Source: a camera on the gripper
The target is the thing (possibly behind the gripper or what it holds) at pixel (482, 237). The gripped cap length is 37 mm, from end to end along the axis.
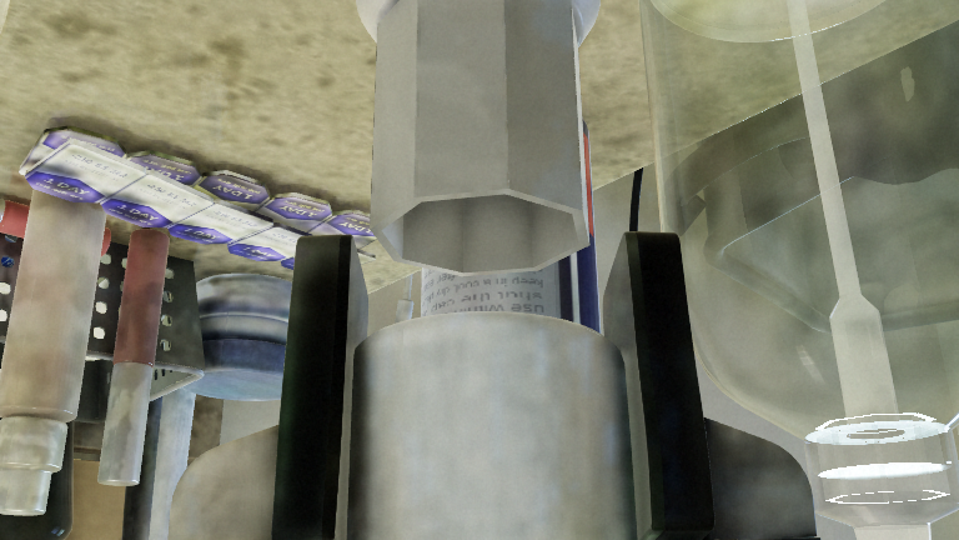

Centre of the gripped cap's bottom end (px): (486, 354)
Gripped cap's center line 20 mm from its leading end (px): (487, 511)
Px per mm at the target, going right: 7.4
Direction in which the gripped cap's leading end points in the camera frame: [0.00, -0.91, 0.42]
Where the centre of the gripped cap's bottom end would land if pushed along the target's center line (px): (485, 243)
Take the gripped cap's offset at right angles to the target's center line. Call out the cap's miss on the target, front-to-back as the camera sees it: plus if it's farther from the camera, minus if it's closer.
+2 mm
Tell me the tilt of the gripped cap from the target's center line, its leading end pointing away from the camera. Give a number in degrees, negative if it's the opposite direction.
4
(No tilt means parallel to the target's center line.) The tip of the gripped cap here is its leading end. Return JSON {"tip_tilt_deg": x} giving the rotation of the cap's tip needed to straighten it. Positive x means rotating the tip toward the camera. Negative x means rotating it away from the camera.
{"tip_tilt_deg": 4}
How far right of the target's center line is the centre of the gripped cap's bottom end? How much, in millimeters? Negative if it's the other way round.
0
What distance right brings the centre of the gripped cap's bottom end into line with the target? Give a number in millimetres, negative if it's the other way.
0
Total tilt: 4°
